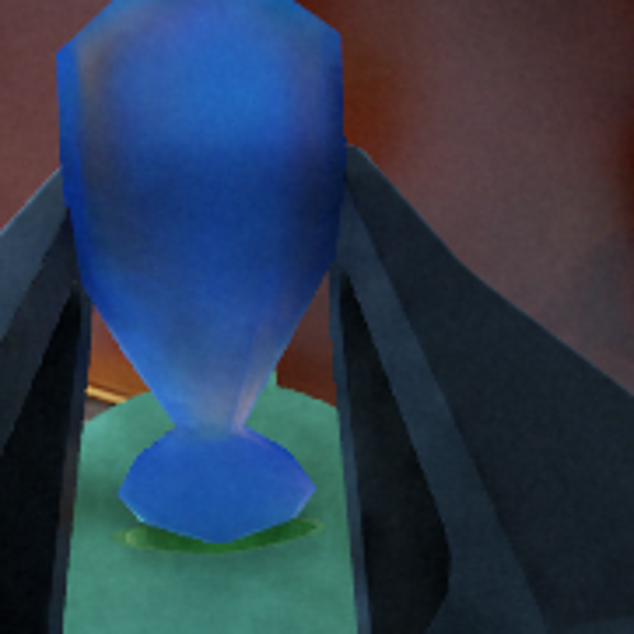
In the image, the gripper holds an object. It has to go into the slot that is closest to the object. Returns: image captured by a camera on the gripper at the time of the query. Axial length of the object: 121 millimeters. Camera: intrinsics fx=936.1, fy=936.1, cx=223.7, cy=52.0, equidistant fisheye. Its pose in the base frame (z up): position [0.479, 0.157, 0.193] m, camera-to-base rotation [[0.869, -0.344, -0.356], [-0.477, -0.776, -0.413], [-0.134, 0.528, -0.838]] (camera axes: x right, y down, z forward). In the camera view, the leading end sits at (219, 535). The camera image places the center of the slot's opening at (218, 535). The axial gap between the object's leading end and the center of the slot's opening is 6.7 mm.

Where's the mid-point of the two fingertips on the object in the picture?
(210, 190)
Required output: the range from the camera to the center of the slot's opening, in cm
19.0 cm
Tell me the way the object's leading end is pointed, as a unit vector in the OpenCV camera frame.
[0.01, 0.79, 0.62]
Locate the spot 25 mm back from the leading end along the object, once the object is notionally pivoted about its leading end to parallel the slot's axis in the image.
(214, 466)
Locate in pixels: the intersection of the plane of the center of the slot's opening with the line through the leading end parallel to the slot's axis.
(220, 551)
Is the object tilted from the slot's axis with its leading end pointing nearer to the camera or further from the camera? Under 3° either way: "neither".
further
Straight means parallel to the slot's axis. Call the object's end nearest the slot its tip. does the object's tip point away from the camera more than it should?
yes
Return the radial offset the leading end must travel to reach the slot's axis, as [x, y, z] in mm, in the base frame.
[-0.8, 0.4, -3.6]
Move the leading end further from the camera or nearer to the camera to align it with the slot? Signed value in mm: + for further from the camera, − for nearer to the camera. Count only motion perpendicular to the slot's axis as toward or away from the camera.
4
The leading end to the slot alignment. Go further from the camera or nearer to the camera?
further
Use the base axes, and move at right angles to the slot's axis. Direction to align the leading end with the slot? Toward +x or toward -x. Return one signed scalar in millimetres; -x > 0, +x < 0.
1
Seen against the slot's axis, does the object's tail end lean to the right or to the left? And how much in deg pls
0.7° right
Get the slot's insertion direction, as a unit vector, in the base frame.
[-0.45, -0.89, 0.00]
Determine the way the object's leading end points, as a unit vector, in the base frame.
[-0.48, -0.87, -0.10]
